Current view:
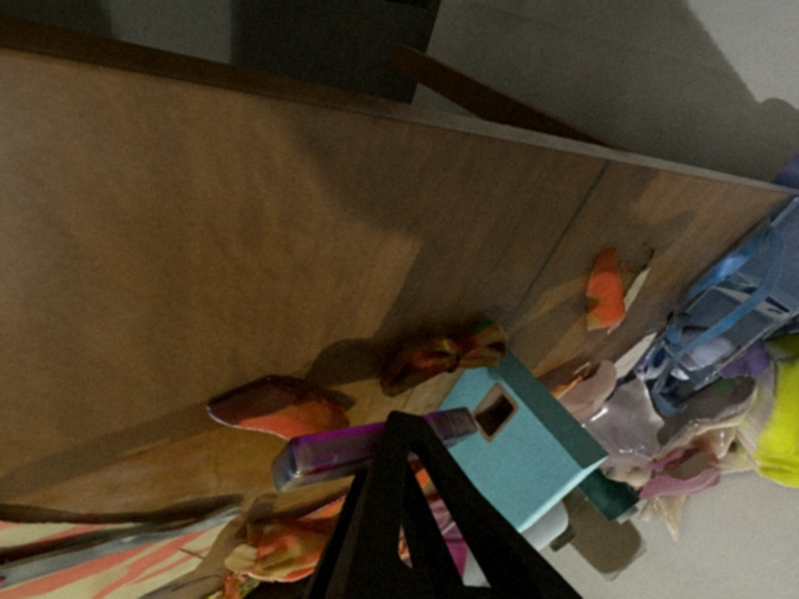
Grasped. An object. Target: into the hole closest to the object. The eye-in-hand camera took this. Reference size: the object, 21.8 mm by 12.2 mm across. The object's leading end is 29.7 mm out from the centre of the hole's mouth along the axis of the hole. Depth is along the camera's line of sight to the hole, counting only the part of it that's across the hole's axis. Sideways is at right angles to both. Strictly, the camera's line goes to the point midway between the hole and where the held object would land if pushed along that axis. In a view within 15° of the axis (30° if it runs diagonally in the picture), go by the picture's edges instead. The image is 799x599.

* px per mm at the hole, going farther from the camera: 1.6
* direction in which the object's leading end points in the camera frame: [0.78, 0.06, 0.62]
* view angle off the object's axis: 44°
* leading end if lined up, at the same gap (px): (453,422)

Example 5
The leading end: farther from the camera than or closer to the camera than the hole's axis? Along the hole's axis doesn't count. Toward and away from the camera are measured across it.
closer

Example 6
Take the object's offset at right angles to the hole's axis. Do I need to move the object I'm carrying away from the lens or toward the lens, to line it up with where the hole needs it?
I need to move it away from the lens.
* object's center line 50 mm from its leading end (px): (367,448)

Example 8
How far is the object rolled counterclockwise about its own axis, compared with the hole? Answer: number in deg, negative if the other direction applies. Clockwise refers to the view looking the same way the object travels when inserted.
-13

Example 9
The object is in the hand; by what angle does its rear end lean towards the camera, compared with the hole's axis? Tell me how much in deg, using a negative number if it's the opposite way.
-1

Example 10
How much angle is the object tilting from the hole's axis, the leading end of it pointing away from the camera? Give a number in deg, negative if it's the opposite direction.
-1
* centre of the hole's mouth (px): (493,412)

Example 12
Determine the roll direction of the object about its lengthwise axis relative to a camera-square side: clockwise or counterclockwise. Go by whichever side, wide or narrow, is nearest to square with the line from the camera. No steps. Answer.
counterclockwise

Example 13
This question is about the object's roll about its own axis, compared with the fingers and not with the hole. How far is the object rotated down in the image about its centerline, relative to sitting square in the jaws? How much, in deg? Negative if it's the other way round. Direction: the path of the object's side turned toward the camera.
11
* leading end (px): (459,427)
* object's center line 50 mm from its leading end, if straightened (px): (369,453)
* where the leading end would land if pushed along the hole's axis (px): (499,417)
